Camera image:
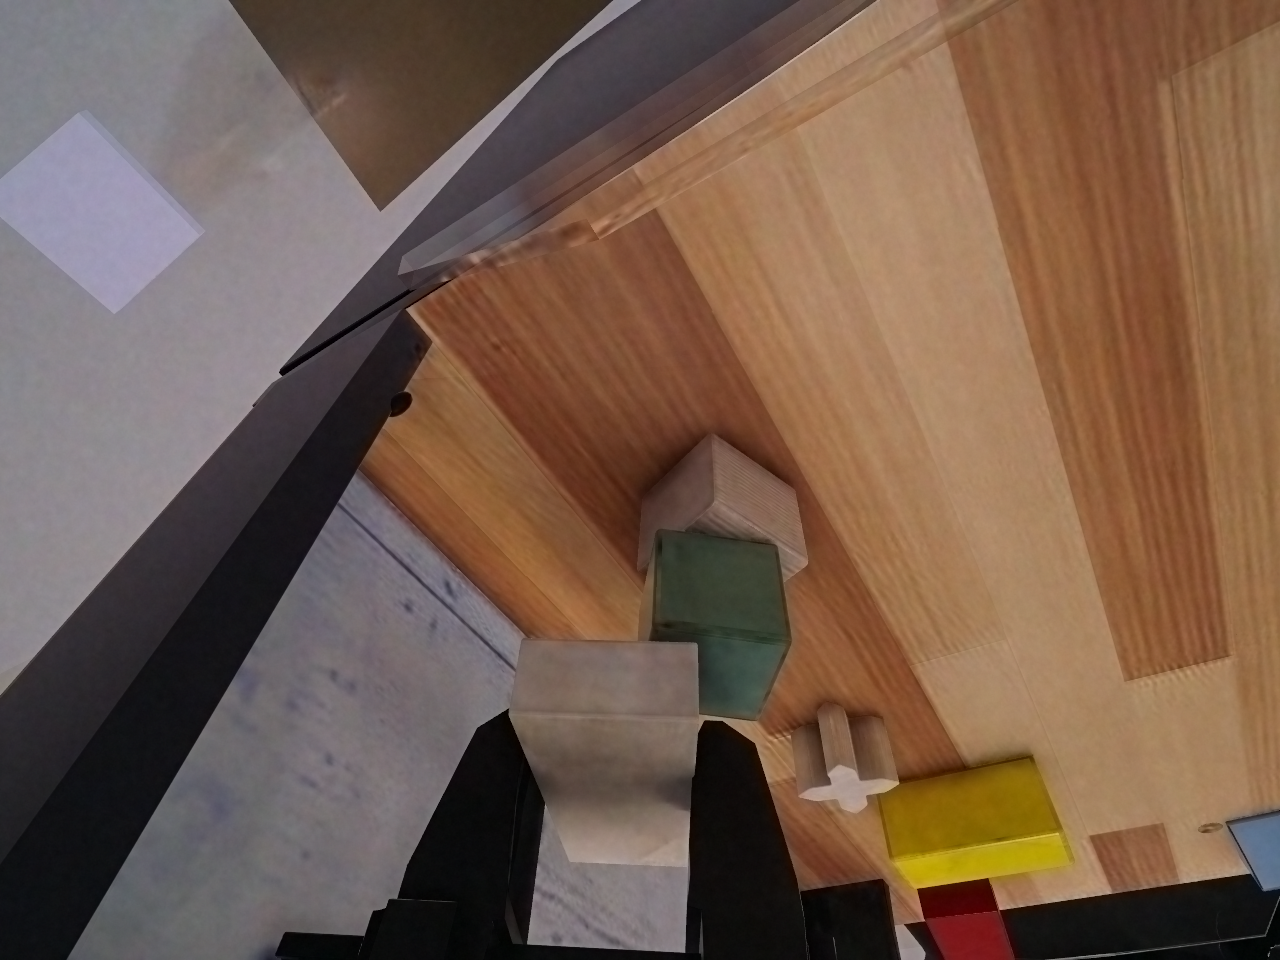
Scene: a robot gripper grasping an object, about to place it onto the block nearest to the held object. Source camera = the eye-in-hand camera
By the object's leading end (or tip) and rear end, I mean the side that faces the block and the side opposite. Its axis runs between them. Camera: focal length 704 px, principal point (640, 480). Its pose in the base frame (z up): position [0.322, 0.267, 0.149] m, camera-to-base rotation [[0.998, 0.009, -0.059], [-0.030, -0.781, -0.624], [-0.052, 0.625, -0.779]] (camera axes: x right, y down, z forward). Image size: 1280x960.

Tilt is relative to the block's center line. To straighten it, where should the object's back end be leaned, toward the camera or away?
It should be leaned toward the camera.
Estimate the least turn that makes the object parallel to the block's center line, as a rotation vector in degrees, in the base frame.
[-10, 0, 0]
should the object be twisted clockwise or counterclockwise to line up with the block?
clockwise
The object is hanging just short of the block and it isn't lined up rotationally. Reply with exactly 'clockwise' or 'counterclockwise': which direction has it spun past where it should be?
counterclockwise
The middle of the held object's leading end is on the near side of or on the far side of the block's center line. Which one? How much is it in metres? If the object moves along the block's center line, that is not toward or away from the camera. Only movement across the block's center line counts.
far side, 0.012 m
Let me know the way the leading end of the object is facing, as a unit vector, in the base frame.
[0.00, 0.17, -0.99]
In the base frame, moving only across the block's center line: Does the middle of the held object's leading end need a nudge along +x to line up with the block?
yes
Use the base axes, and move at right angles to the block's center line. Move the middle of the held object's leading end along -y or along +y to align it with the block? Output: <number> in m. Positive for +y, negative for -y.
0.011
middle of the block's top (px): (709, 677)
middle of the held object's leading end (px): (622, 741)
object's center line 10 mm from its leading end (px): (619, 789)
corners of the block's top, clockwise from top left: (650, 623), (796, 641), (760, 725), (631, 709)
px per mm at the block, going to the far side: 2.9
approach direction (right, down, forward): [0.05, -0.63, 0.78]
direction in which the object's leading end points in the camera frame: [0.05, -0.75, 0.66]
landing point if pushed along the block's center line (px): (625, 706)
